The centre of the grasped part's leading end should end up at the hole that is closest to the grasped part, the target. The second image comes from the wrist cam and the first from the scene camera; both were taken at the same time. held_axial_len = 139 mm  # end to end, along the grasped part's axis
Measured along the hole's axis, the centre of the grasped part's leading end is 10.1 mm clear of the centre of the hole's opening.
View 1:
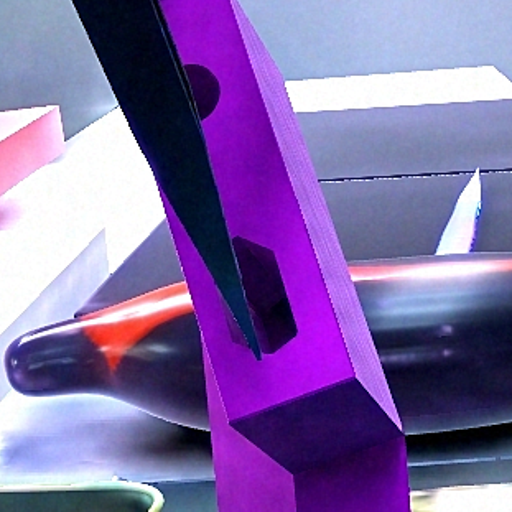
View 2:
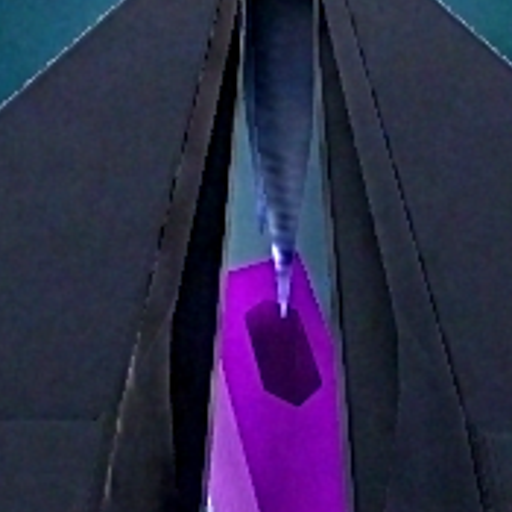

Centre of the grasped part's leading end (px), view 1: (249, 318)
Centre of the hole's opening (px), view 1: (252, 294)
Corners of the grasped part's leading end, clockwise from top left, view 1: (234, 278), (241, 276), (264, 359), (257, 361)
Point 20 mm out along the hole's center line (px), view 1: (218, 257)
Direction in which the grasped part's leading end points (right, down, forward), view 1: [0.20, 0.57, 0.80]
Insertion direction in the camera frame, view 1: [0.23, 0.33, 0.92]
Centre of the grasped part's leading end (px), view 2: (272, 271)
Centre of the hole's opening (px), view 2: (281, 349)
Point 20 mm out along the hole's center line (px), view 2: (285, 260)
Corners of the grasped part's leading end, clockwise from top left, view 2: (258, 231), (263, 229), (287, 314), (281, 316)
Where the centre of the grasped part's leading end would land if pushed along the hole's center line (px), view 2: (270, 314)
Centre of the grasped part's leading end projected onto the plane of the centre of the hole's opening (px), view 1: (265, 335)
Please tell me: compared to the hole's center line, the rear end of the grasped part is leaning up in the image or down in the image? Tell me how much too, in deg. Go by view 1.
Up, 15°
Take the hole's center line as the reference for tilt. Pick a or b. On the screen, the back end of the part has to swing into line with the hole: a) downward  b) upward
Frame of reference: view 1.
a
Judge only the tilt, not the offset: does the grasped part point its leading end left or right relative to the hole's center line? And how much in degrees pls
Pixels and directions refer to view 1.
Left, 1°
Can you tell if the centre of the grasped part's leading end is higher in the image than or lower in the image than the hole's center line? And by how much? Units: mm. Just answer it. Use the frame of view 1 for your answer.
Lower, 6 mm
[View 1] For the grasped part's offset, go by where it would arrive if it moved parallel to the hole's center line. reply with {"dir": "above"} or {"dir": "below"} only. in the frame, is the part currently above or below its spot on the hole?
{"dir": "below"}
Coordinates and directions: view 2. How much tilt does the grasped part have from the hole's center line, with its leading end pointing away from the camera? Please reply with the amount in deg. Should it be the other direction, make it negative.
15
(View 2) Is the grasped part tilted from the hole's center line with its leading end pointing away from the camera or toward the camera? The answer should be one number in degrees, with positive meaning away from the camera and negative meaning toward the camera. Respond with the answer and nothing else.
15
